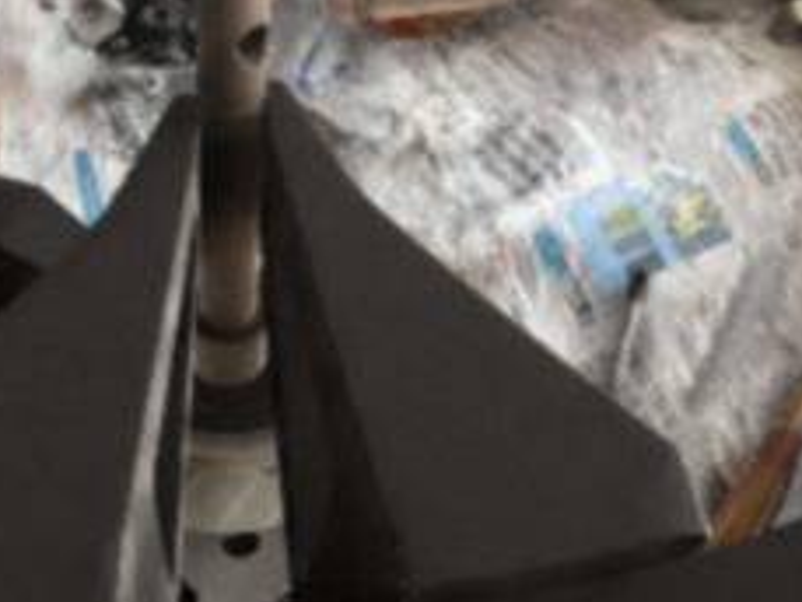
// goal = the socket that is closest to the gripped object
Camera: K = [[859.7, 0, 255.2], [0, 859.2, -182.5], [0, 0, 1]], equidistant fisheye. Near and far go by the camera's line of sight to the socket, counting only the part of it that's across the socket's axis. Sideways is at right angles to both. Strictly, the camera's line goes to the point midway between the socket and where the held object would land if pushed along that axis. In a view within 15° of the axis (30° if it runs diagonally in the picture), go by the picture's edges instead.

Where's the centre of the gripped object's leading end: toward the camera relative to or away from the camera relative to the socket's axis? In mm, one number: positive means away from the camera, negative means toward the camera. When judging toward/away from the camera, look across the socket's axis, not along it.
4.8
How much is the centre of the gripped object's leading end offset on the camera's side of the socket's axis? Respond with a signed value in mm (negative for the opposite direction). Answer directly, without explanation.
-4.8
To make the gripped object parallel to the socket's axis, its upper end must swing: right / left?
left
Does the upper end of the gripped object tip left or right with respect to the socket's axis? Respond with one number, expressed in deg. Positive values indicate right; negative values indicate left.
13
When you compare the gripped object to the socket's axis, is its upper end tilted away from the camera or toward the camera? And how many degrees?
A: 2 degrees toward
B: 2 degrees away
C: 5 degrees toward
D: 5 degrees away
D
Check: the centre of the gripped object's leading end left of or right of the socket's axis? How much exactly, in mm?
left, 0.2 mm
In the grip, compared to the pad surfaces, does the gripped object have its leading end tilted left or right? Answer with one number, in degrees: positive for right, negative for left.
0
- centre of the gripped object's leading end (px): (226, 522)
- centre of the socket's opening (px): (240, 541)
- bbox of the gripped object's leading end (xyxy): [207, 507, 244, 537]
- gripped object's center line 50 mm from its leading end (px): (227, 405)
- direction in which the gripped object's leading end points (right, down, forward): [-0.03, 0.95, 0.30]
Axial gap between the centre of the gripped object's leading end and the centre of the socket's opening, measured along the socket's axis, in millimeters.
Can't tell exactly from this far: roughly 0 to 11 mm. A closer look would settle it.
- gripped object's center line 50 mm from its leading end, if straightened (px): (180, 451)
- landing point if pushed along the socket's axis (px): (227, 524)
